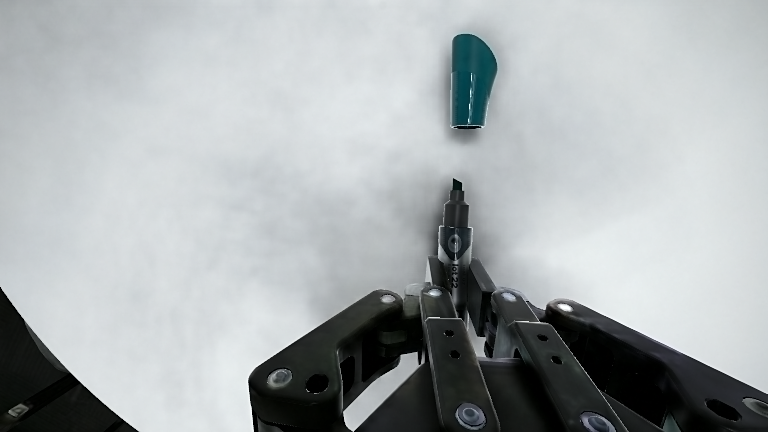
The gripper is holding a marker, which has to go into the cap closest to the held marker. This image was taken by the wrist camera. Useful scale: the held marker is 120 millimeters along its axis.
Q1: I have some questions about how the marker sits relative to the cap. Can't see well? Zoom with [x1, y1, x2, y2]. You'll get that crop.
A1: [400, 90, 550, 240]
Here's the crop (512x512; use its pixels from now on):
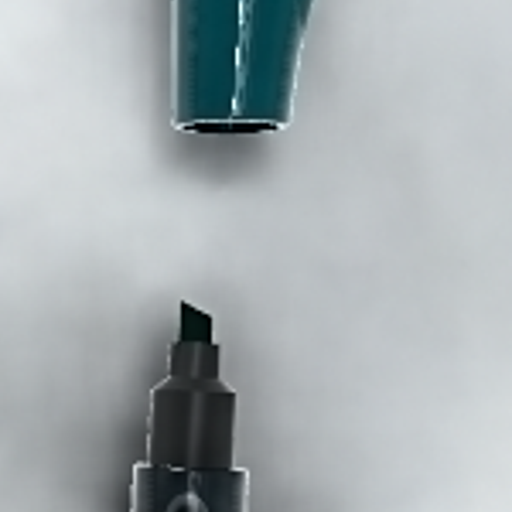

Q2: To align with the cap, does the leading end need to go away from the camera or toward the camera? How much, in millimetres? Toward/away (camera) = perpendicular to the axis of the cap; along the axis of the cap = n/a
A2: Hard to tell from this view: somewhere between 13.0 mm toward and 4.0 mm away. I'd look again from closer, or from another side.

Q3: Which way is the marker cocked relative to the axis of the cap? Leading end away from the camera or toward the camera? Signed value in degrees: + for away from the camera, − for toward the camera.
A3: +8

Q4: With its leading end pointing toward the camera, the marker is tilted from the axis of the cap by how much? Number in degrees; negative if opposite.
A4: -8
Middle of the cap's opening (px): x=230, y=127
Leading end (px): x=191, y=302
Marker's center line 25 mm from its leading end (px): x=184, y=471
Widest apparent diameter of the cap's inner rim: 98 px
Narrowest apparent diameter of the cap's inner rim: 12 px
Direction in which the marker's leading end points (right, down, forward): [0.04, -1.00, -0.02]
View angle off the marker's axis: 84°
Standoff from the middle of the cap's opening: 25.1 mm
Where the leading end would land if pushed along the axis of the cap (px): x=201, y=126
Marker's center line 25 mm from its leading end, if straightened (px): x=181, y=468
